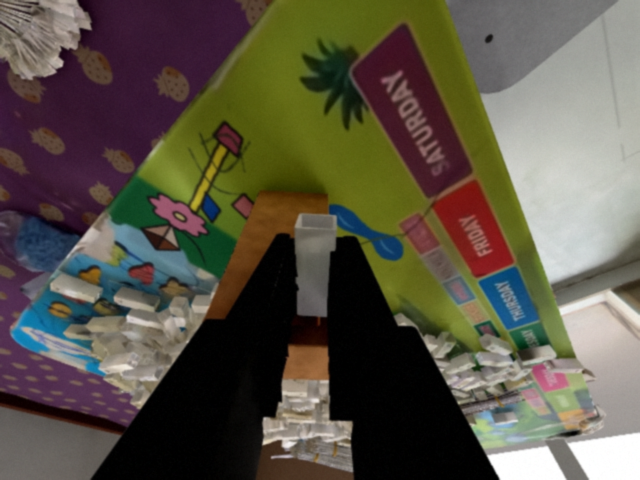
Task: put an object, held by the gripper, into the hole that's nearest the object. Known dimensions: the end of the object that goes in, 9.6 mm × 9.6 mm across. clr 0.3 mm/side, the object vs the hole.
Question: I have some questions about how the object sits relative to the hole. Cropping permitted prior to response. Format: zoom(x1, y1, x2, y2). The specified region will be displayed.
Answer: zoom(240, 140, 420, 320)
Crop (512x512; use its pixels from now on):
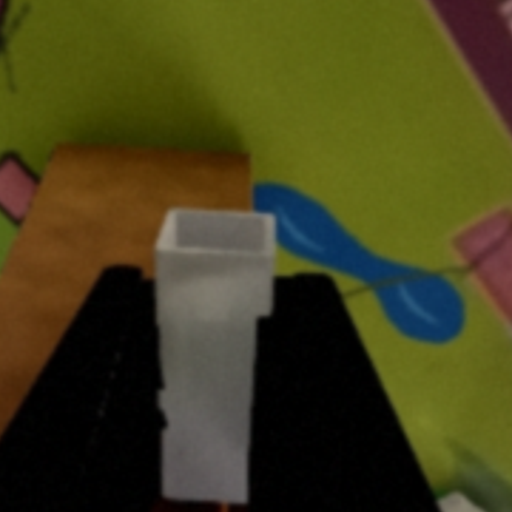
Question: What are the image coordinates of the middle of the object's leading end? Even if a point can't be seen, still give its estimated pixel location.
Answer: (210, 469)
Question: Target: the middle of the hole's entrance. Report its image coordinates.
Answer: (178, 484)
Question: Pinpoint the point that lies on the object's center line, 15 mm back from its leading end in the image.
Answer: (214, 342)
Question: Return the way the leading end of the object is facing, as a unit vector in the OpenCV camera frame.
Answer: [-0.04, 0.90, 0.44]
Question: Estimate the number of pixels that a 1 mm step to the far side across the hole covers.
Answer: 8.1
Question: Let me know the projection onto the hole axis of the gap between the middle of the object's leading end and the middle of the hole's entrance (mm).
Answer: 3
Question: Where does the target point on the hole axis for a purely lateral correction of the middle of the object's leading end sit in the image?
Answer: (178, 466)
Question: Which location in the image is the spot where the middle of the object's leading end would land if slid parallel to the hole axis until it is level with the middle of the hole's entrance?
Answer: (209, 488)
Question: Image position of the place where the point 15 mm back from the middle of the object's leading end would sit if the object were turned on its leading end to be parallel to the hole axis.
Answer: (217, 363)
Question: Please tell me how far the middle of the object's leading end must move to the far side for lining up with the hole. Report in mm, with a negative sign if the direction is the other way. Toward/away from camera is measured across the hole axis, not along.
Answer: 0
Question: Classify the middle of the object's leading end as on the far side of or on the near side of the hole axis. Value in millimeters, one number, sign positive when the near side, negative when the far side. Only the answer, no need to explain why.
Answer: 0
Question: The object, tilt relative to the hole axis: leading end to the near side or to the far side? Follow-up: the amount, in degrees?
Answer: 12° to the near side
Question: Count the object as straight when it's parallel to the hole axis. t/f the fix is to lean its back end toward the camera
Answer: true
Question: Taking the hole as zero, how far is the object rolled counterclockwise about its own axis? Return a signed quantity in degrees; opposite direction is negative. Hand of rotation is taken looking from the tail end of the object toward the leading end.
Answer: -3
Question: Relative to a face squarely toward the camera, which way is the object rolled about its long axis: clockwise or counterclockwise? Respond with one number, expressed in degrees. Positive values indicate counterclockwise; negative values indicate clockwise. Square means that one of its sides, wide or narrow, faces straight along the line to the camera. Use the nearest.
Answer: -3
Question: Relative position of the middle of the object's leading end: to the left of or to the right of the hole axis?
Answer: right
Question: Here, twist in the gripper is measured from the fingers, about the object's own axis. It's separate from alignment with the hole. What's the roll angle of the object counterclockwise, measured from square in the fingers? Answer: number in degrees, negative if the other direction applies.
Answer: -2
